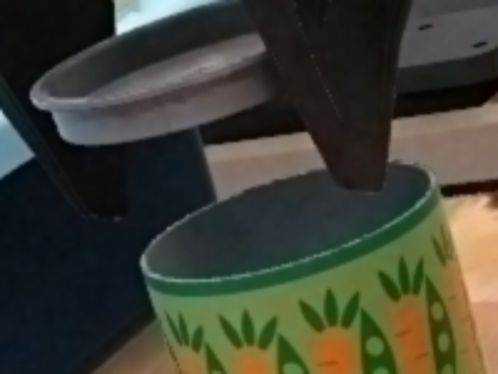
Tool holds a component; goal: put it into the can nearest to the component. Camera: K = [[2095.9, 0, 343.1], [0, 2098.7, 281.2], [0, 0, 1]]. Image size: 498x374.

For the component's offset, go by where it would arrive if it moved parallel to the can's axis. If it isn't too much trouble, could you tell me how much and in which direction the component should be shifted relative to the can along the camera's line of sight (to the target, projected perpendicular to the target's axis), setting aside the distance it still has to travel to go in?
8.7 mm away from the camera

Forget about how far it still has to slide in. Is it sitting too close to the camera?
Yes

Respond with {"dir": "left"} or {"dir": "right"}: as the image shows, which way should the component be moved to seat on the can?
{"dir": "right"}

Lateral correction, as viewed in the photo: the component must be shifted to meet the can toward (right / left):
Right
